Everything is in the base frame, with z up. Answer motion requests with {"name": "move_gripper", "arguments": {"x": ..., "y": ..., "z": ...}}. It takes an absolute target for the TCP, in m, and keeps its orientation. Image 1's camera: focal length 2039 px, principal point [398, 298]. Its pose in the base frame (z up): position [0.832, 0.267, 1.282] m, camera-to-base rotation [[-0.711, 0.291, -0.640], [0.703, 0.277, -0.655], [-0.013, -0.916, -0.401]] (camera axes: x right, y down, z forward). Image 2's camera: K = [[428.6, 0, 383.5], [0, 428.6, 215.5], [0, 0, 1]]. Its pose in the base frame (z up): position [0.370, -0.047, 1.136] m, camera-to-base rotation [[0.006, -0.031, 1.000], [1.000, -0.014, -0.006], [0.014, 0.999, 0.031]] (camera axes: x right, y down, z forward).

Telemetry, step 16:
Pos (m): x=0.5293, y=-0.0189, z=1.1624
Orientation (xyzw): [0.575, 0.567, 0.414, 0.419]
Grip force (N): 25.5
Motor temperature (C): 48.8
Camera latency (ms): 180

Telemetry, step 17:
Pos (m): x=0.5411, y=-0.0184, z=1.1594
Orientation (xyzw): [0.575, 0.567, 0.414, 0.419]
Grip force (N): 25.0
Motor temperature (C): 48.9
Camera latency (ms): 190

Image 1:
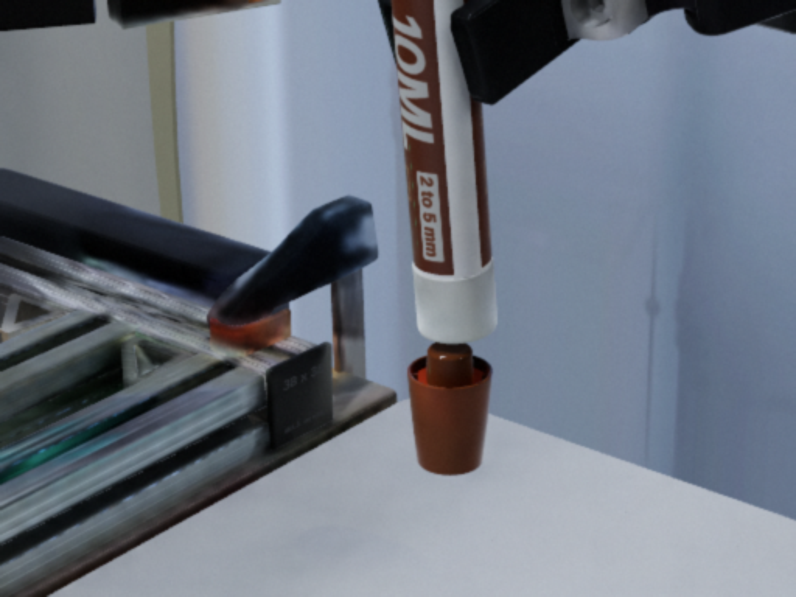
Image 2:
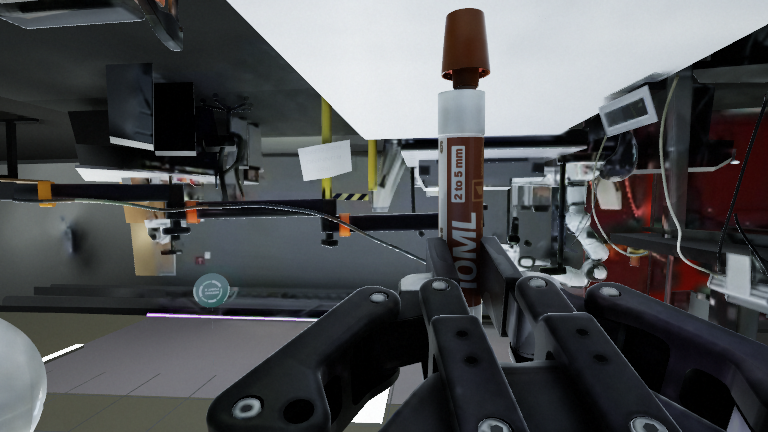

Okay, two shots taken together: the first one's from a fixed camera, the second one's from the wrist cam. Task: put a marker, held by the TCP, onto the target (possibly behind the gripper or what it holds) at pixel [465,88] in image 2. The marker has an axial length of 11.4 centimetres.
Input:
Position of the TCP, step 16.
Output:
x=0.5293, y=-0.0189, z=1.1624
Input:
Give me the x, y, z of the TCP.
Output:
x=0.5411, y=-0.0184, z=1.1594
